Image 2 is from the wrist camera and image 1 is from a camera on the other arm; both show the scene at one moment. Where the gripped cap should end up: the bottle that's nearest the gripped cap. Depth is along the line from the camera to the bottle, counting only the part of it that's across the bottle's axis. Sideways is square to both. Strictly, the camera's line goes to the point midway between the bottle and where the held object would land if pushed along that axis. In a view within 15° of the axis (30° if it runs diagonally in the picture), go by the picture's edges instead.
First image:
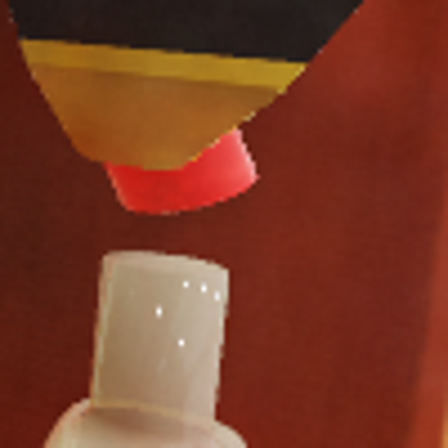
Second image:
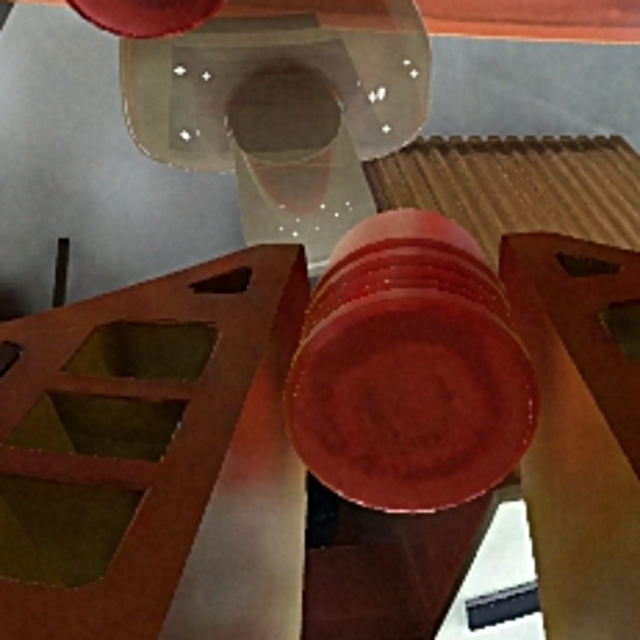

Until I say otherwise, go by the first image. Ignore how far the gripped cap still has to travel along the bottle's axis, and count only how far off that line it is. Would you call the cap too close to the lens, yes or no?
No

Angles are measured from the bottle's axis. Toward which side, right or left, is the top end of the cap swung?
left

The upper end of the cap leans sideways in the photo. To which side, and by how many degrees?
Left, 21°

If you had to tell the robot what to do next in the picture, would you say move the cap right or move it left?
I'd say move it left.

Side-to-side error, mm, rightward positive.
2.5 mm

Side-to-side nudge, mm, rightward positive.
-2.5 mm
